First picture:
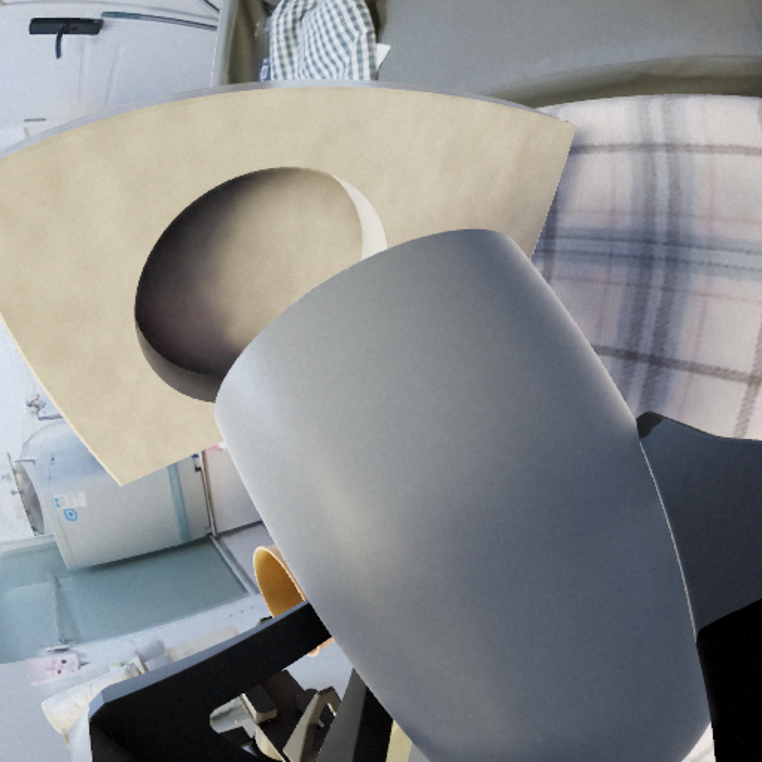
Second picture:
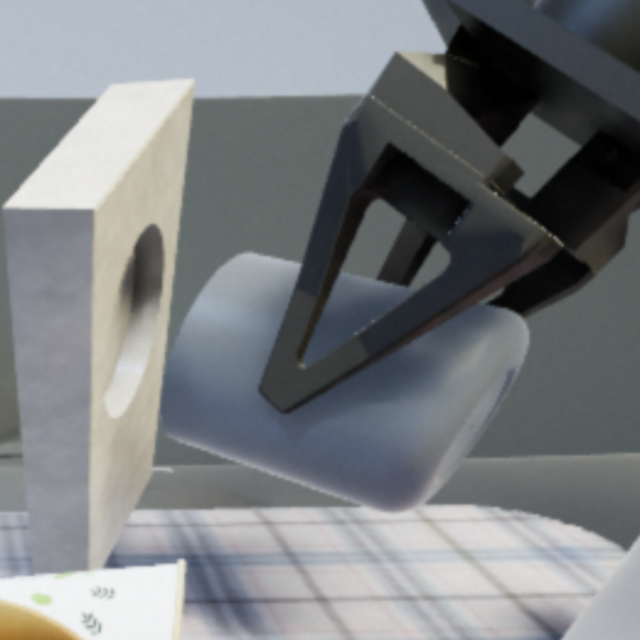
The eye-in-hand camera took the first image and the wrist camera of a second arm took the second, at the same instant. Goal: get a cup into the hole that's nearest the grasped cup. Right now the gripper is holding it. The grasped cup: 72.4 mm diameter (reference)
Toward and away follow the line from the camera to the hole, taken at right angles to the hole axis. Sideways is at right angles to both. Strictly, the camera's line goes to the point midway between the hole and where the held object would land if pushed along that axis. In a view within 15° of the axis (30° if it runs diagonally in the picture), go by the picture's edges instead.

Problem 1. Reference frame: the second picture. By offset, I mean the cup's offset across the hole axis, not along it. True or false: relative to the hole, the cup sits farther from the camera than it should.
True

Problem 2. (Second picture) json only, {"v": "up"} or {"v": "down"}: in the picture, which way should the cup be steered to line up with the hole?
{"v": "up"}

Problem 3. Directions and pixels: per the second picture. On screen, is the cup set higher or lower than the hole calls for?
lower

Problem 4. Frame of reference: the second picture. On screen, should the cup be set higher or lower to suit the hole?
higher

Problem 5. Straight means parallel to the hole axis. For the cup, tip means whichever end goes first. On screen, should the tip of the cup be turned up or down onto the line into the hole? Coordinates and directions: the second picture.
down

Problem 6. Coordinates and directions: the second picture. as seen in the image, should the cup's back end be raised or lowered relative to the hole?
it should be raised.

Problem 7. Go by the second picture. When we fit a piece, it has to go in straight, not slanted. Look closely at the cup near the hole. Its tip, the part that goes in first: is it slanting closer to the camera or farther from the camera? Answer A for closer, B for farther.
B
